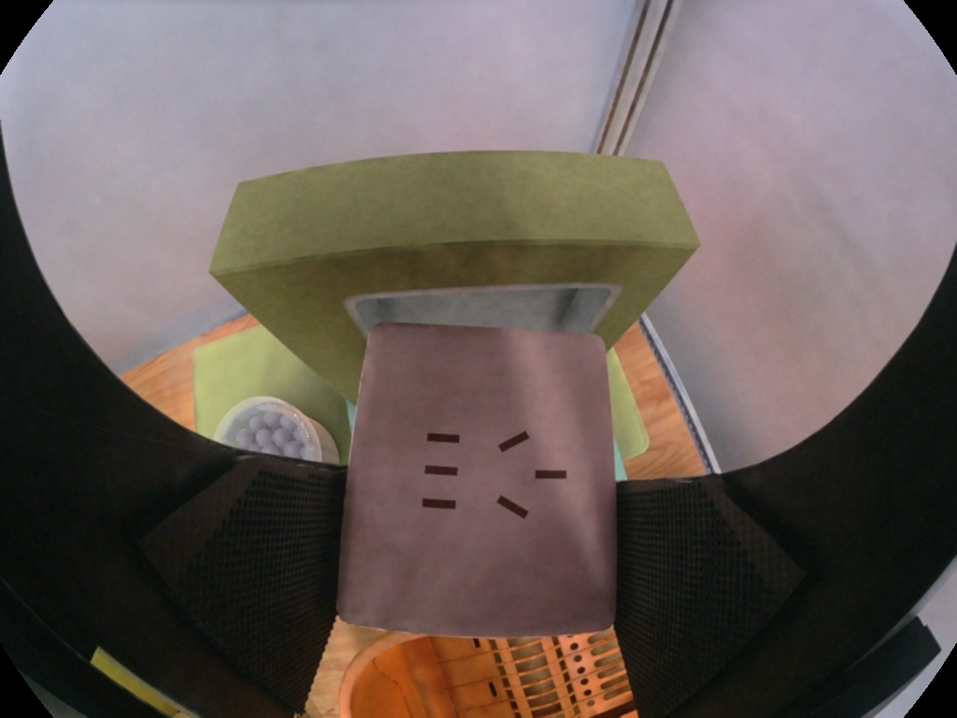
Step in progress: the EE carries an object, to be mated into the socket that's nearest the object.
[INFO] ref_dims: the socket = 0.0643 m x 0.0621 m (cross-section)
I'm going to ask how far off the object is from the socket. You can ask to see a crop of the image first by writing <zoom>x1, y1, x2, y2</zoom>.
<zoom>270, 238, 750, 718</zoom>
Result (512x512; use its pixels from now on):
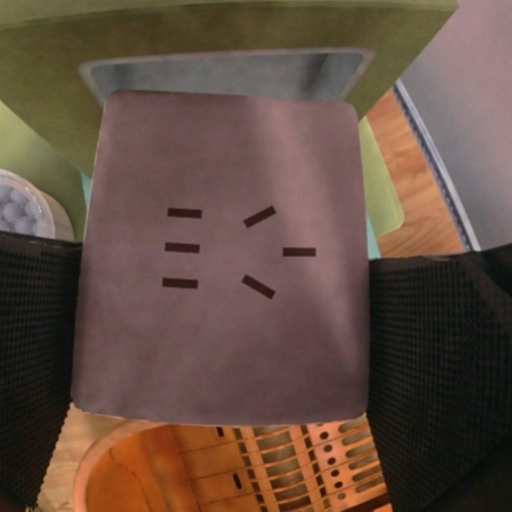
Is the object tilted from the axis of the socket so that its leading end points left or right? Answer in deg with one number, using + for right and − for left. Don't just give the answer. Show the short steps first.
Leading end at (227,139)
50 mm back along its center line: (220,318)
If it were straight, that would be at (242,316)
The difference has a component of 21.3 px left
At about 3.82 px/mm, that's 21.3 / 3.82 = 5.6 mm
Its tail end leans asin(5.6 / 50) = 6° that way, so its leading end points right
=> 6
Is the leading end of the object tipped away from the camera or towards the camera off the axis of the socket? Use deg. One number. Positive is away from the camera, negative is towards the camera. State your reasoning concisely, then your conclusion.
If it were straight, the object would be seen about 72° from end-on
It's seen about 66° from end-on
Its tail end leans 72 - 66 = 6° towards the camera, so its leading end points away from the camera
=> 6
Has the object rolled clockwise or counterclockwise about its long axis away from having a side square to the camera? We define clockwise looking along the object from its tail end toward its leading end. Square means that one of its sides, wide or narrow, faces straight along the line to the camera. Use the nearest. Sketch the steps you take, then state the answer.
Across its leading end, its midline runs from (127,134) to (325,145)
Square to the camera, that would run from (128,135) to (326,143)
So it's rolled about 2° clockwise
=> Clockwise
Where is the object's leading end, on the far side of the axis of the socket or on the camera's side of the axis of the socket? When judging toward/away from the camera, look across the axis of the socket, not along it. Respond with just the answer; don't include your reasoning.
Far side
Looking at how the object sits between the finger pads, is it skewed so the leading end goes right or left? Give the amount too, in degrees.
Right, 1°
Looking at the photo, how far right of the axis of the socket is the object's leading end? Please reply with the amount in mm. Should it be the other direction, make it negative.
-0.3
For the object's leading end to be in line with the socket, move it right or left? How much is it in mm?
Right, 0.3 mm
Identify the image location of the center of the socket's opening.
(225,110)
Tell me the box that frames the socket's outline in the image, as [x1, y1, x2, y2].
[86, 52, 368, 149]
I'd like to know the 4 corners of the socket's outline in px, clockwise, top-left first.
(86,66), (368,52), (309,137), (133,149)
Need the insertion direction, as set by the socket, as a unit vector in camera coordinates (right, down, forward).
[-0.08, -0.94, 0.34]
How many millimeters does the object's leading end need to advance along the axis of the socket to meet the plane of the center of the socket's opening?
7.7 mm
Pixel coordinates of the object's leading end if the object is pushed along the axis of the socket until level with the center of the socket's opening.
(225,115)
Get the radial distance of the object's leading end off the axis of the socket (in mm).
3.7 mm
